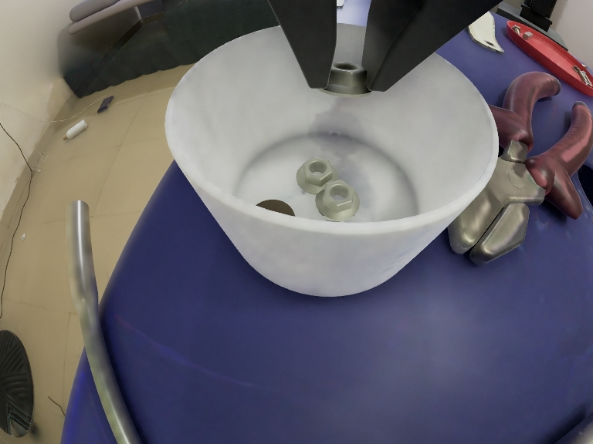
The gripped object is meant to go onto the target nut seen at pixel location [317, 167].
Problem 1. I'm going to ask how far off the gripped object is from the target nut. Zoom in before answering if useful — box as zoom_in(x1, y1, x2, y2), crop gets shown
zoom_in(240, 60, 410, 230)
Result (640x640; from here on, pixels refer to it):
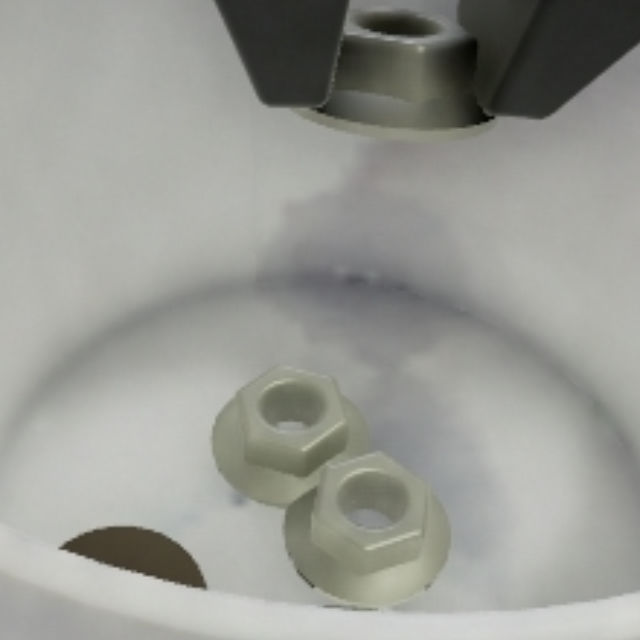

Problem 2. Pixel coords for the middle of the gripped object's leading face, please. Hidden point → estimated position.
[391, 102]

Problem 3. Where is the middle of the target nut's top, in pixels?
[292, 404]

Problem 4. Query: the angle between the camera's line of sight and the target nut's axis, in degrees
40

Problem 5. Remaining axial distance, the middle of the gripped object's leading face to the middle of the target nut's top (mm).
29.5 mm

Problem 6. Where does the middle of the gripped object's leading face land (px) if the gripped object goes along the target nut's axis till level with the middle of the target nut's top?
[360, 393]

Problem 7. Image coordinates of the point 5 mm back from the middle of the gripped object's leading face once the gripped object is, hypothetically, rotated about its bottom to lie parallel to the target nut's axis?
[397, 36]

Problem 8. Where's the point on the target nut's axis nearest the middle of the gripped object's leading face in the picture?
[301, 111]

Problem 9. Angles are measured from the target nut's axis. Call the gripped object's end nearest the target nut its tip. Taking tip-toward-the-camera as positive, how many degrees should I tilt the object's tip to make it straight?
-14 degrees

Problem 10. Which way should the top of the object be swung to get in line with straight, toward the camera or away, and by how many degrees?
Toward the camera, 14°

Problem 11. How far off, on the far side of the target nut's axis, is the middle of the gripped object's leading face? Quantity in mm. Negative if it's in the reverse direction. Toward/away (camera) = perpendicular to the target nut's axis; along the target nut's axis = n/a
+1.9

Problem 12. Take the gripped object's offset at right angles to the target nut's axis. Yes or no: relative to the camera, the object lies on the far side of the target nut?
Yes

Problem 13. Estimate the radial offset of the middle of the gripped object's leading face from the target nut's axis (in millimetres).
5.9
